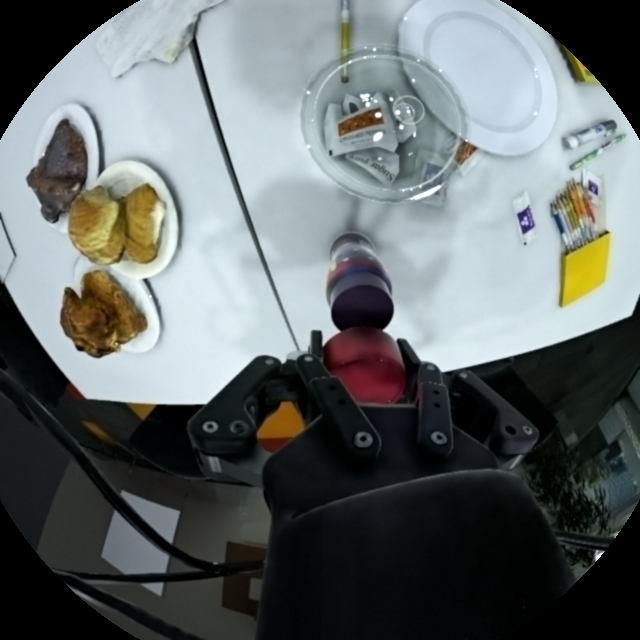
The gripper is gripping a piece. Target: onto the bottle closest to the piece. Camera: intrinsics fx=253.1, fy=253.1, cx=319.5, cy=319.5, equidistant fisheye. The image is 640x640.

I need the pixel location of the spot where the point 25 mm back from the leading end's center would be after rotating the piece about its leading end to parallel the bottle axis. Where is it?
(362, 389)

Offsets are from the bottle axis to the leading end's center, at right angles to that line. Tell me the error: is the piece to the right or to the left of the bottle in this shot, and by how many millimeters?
To the left, 6.1 millimeters

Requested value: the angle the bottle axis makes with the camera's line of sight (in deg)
35 deg

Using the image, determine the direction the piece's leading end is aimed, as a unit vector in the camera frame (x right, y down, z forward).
[0.05, -0.55, 0.84]

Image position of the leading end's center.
(359, 358)

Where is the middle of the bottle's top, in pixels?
(362, 313)

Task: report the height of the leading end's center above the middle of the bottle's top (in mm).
19.7 mm

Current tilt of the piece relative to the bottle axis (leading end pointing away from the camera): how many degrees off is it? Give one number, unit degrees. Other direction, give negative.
3

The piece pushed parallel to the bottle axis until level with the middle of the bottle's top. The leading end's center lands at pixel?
(357, 339)

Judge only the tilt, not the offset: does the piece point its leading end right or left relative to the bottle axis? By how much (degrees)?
0 deg

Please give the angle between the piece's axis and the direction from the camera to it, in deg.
42 deg

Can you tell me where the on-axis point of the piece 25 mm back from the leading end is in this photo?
(362, 387)

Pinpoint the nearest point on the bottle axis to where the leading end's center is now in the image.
(365, 331)

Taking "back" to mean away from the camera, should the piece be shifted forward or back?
forward

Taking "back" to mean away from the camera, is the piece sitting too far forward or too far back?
too far back
